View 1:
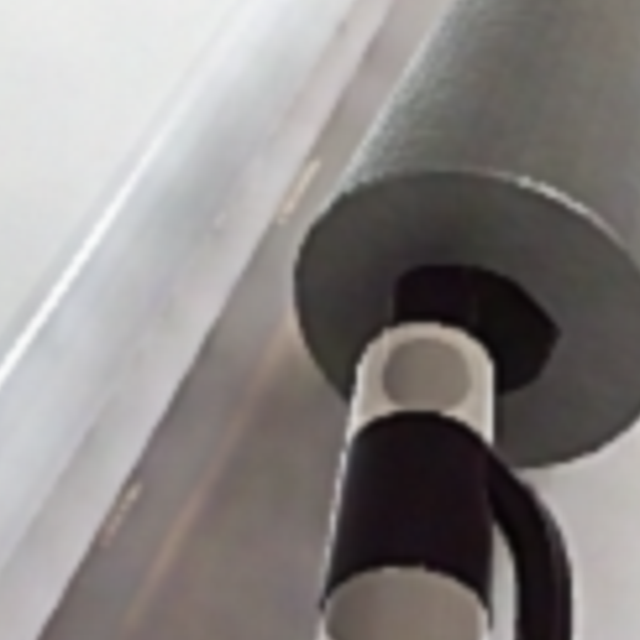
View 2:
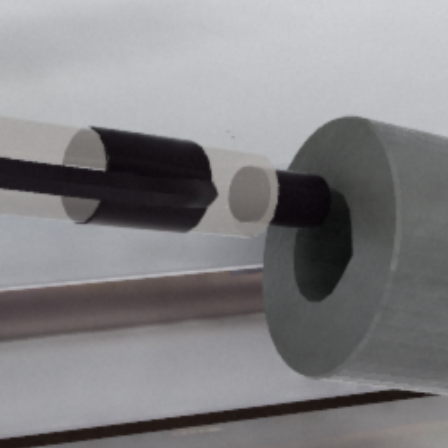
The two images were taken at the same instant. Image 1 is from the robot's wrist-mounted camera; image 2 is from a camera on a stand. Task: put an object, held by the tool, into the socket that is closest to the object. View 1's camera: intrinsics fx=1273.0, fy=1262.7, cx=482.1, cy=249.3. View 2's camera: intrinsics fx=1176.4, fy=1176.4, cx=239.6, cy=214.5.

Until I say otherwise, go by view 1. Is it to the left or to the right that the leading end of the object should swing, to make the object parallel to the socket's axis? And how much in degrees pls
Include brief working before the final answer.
Leading end at (433, 295)
20 mm back along its center line: (418, 464)
If it were straight, that would be at (362, 458)
The difference has a component of 53.5 px to the right
At about 13.69 px/mm, that's 53.5 / 13.69 = 3.9 mm
Its back end leans asin(3.9 / 20) = 11° that way, so its leading end points to the left
Answer: Right, 11°
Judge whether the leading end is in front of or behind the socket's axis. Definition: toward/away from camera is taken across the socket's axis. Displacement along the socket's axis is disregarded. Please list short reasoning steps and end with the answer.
View 1: leading end at (433, 295), socket at (474, 332)
View 2: leading end at (314, 202), socket at (322, 245)
Let g be the gap along the axis, d the offset away from view 1's camera, and s the offset to the right in view 1
s ≈ -4.5 mm
In view 1 it looks -1.7 mm out along the axis: 0.67 g + 0.75 d + 0.02 s = -1.7
In view 2 it looks -5.3 mm across the axis (down is positive): 0.83 d + 0.56 s = -5.3
Solving: g = 1.3 mm, d = -3.3 mm
Answer: In front
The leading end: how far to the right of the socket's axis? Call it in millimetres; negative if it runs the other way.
-4.5
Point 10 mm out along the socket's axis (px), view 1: (446, 408)
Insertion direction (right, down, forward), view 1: [0.23, -0.57, 0.79]
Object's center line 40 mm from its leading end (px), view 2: (32, 169)
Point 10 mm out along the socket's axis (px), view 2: (253, 233)
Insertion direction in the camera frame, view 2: [0.89, 0.16, 0.42]
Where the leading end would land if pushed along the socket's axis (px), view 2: (322, 203)
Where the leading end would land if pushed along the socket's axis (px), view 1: (437, 286)
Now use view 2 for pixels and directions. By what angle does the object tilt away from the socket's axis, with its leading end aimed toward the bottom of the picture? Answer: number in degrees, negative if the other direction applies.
-3
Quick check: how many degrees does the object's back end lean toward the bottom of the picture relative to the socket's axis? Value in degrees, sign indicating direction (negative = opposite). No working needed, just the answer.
3
